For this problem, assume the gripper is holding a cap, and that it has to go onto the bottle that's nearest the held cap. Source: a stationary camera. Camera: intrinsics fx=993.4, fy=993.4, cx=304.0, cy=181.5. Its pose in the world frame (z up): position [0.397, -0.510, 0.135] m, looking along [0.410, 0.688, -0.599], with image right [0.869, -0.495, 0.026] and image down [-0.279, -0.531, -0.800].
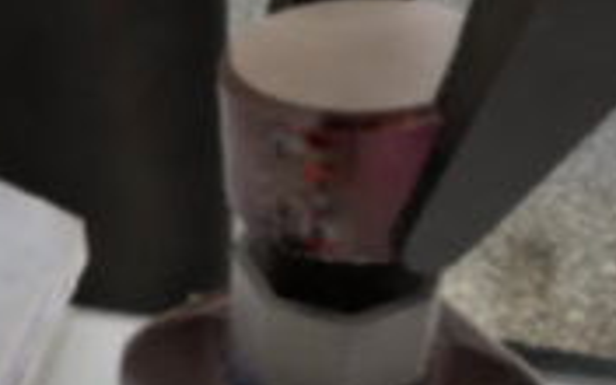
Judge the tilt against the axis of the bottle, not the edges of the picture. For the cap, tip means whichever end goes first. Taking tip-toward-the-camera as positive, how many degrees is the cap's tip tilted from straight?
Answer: 5 degrees
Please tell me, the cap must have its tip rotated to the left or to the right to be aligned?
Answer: To the left.
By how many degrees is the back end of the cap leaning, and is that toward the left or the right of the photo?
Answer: 4°, toward the left.
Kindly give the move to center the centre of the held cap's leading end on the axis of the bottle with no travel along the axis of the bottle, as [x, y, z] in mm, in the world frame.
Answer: [-2.5, -0.2, 0.0]
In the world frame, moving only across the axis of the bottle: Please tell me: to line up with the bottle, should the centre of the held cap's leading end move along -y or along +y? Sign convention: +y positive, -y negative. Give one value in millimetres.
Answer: -0.2
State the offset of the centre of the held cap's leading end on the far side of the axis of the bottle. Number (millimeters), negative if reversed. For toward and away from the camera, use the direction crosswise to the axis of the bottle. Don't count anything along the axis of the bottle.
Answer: 1.6
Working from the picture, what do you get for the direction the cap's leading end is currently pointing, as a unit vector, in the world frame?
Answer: [0.01, -0.10, -0.99]
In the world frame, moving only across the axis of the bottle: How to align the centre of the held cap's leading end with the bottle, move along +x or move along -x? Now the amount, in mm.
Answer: -x, 2.5 mm
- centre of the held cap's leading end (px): x=363, y=185
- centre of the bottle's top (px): x=339, y=247
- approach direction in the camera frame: [-0.03, 0.80, 0.60]
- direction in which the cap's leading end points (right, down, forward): [0.03, 0.85, 0.53]
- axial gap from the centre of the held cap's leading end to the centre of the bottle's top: 7.1 mm
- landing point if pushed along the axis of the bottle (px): x=359, y=239
